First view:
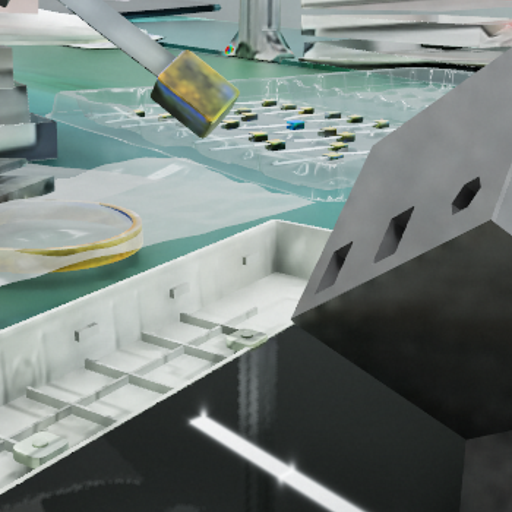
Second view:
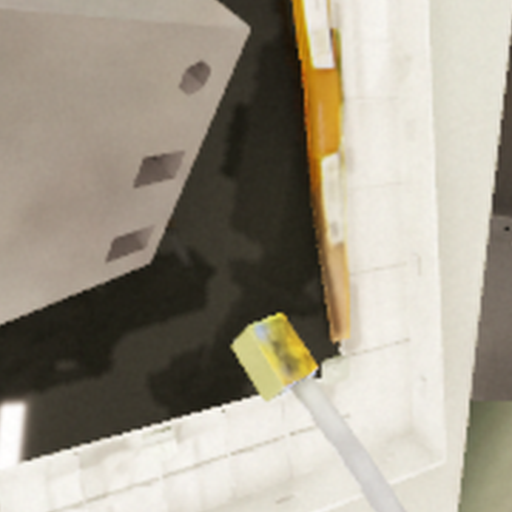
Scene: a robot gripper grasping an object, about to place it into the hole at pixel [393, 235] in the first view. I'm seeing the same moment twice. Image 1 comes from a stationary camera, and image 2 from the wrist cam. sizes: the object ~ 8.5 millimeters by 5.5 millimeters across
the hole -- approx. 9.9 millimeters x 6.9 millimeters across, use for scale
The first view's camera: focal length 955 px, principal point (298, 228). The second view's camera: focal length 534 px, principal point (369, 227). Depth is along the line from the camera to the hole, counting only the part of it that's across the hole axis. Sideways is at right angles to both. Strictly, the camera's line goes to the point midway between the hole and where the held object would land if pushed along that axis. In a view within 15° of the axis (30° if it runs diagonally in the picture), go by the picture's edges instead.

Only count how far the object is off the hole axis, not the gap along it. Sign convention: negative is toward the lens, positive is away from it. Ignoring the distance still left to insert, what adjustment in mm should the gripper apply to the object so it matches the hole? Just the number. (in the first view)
-8.6

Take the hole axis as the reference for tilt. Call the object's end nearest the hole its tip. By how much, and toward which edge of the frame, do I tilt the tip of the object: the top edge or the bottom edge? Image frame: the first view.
3° toward the top edge

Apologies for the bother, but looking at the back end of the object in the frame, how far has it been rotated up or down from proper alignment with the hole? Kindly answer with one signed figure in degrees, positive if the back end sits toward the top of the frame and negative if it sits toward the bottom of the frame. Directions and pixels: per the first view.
+3°

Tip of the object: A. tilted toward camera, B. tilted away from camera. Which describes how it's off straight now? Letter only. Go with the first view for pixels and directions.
A

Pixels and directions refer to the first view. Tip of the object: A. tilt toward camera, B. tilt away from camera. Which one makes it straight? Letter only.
B
